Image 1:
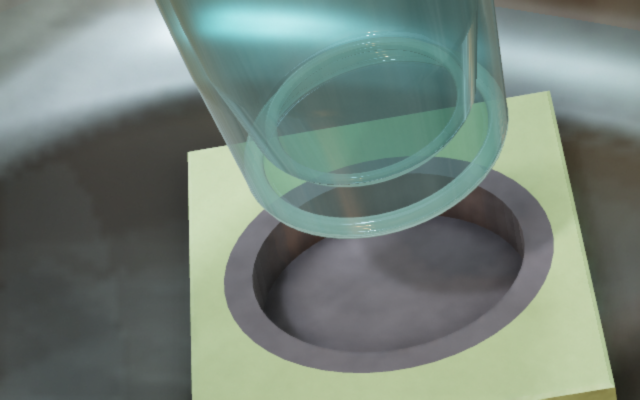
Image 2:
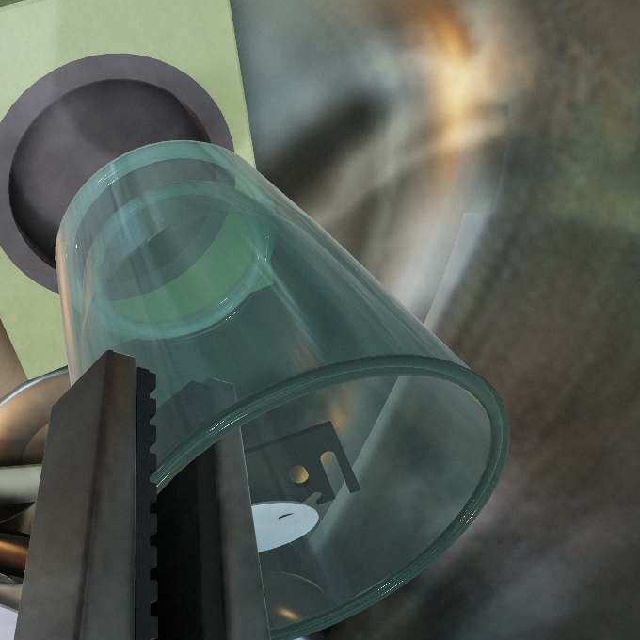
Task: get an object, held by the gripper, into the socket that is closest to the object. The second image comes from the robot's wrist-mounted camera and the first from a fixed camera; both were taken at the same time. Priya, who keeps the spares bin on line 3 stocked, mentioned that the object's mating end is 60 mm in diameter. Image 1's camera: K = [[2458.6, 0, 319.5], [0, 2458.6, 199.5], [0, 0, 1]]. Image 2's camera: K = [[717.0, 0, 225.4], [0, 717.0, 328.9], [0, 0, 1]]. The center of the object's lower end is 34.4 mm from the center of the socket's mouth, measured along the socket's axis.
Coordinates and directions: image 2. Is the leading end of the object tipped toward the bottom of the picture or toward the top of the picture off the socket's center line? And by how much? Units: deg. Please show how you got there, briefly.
Leading end at [168, 243]
50 mm back along its center line: [233, 368]
If it were straight, that would be at [248, 343]
The difference has a component of 22.2 px toward the bottom of the picture
At about 3.96 px/mm, that's 22.2 / 3.96 = 5.6 mm
Its rear end leans asin(5.6 / 50) = 6° that way, so its leading end points toward the top of the picture
Final answer: up, 6°

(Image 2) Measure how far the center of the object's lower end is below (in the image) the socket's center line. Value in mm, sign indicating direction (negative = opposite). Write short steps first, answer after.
Leading end at [168, 243], socket at [118, 188]
Gap along the axis ≈ 34.4 mm
Pushed straight in, it lands at [130, 195]
Its miss has a component of 8.9 px toward the bottom of the picture
Scale that way ≈ 3.22 px/mm
Offset = 8.9 / 3.22 = 2.8 mm
Final answer: 2.8

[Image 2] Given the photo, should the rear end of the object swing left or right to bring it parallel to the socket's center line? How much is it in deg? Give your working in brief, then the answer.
Leading end at [168, 243]
50 mm back along its center line: [233, 368]
If it were straight, that would be at [248, 343]
The difference has a component of 13.4 px left
At about 4.56 px/mm, that's 13.4 / 4.56 = 2.9 mm
Its rear end leans asin(2.9 / 50) = 3° that way, so its leading end points right
Final answer: right, 3°

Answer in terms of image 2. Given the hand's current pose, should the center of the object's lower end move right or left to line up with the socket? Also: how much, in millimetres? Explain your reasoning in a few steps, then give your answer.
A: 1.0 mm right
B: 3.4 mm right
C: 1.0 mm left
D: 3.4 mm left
Leading end at [168, 243], socket at [118, 188]
Gap along the axis ≈ 34.4 mm
Pushed straight in, it lands at [130, 195]
Its miss has a component of 11.2 px right
Scale that way ≈ 3.33 px/mm
Offset = 11.2 / 3.33 = 3.4 mm
Final answer: D
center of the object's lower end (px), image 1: [377, 145]
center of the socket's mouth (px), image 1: [387, 259]
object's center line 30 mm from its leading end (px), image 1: [344, 42]
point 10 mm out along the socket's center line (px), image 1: [380, 224]
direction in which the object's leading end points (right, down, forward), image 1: [0.24, 0.70, 0.68]
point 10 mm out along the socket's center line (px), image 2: [127, 200]
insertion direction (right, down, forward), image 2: [-0.39, -0.50, 0.77]
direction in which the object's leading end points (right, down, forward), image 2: [-0.33, -0.61, 0.72]
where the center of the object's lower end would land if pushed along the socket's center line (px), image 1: [401, 266]

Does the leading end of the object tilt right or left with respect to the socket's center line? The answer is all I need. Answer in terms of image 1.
right

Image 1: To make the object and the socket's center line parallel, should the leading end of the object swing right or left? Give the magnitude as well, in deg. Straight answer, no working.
left, 5°

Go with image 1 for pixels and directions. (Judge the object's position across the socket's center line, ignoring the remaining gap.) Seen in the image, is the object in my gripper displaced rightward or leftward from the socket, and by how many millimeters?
Rightward, 2.6 mm

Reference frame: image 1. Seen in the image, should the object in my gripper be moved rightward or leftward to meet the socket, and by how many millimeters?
Leftward, 2.6 mm
